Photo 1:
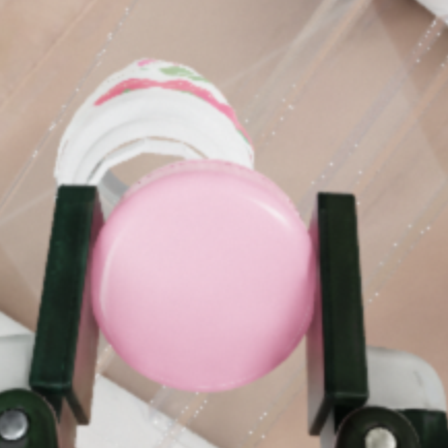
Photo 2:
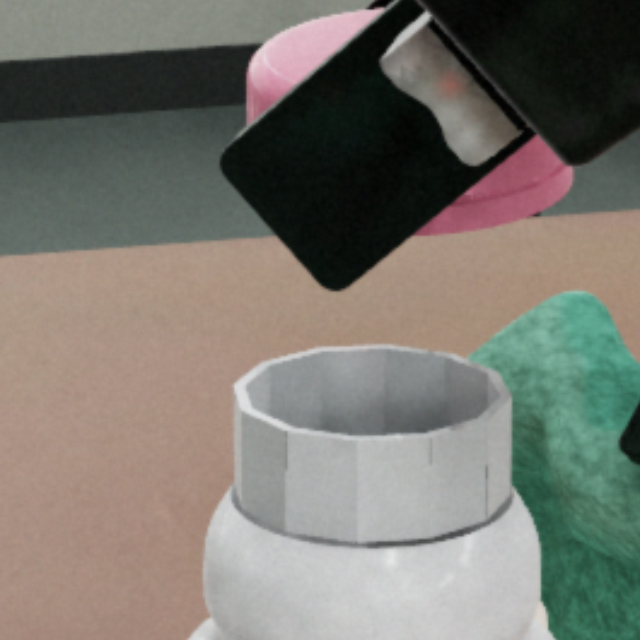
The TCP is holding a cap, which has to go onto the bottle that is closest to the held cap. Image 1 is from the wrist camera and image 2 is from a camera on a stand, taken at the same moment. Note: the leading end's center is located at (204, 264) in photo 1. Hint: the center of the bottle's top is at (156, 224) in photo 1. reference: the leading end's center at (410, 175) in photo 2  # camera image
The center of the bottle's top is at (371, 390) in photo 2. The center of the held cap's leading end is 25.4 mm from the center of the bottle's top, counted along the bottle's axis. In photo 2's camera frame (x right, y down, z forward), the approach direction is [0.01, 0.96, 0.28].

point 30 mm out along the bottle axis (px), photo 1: (156, 258)
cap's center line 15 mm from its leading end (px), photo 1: (203, 287)
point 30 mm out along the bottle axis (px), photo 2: (371, 158)
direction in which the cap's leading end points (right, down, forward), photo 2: [0.03, 0.94, 0.35]
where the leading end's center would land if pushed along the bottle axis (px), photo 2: (409, 367)
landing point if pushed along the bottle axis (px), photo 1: (198, 235)
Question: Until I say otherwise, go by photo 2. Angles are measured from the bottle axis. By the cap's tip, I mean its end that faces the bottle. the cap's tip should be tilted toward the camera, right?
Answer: yes
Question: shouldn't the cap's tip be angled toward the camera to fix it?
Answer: yes
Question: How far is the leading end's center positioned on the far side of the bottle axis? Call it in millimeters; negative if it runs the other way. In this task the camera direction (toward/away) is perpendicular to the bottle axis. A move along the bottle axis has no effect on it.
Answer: 8.2
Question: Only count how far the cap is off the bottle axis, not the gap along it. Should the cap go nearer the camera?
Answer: Yes
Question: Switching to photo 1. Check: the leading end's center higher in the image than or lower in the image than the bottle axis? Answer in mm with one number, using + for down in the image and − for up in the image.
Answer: 2.5
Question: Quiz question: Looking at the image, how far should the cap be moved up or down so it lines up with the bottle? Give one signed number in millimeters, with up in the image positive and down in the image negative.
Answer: +2.5 mm
